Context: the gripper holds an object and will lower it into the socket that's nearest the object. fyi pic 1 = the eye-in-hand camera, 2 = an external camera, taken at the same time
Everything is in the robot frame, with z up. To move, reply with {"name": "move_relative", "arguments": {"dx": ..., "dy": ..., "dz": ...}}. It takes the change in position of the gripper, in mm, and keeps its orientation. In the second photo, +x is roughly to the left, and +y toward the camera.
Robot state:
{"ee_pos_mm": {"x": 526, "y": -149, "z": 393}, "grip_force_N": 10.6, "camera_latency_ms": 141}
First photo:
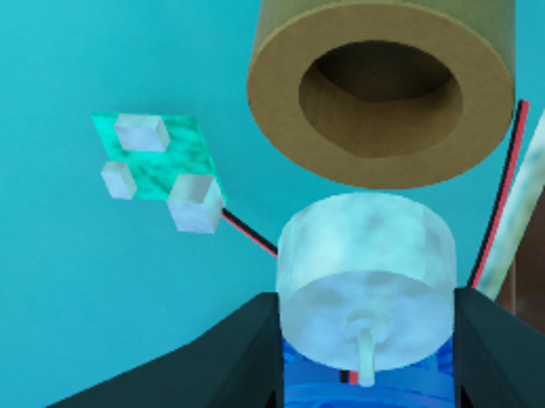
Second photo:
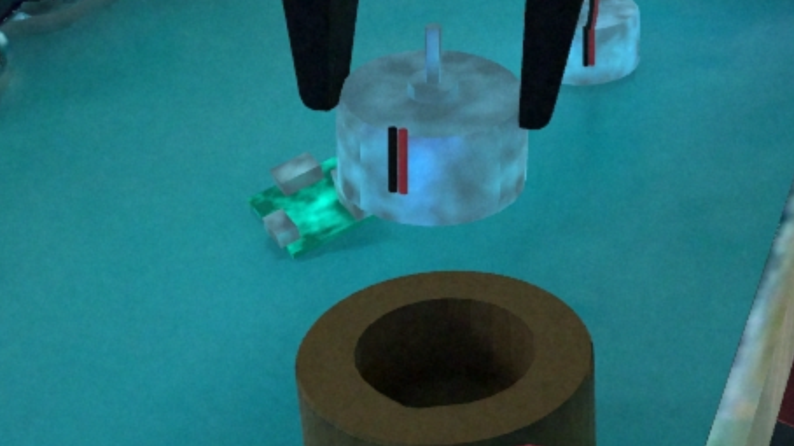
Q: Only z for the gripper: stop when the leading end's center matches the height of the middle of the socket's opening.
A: {"name": "move_relative", "arguments": {"dx": 0, "dy": 0, "dz": -28}}

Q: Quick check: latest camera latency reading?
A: 141 ms
